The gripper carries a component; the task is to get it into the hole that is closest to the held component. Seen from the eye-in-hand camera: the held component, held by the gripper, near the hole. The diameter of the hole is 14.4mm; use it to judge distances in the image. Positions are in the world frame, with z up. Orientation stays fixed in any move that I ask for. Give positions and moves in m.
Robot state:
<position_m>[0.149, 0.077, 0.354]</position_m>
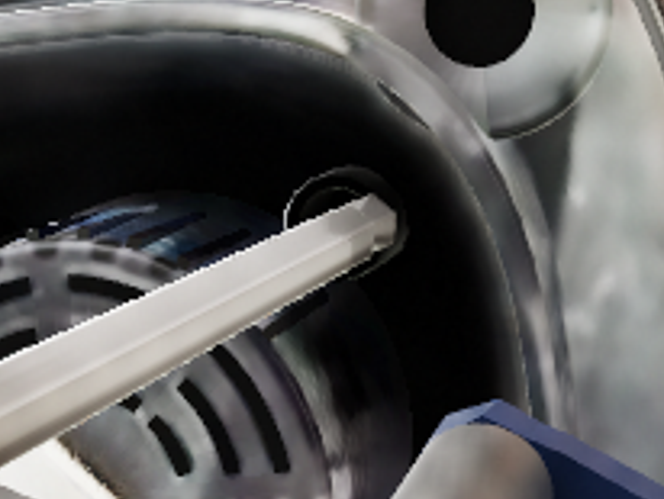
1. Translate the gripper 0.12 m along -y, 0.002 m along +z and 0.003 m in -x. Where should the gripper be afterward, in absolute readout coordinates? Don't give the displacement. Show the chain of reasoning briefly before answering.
Now at [0.149, 0.077, 0.354]
Move by [-0.003, -0.120, 0.002]
x: 0.149 - 0.003 = 0.146
y: 0.077 - 0.120 = -0.043
z: 0.354 + 0.002 = 0.356
=> [0.146, -0.043, 0.356]
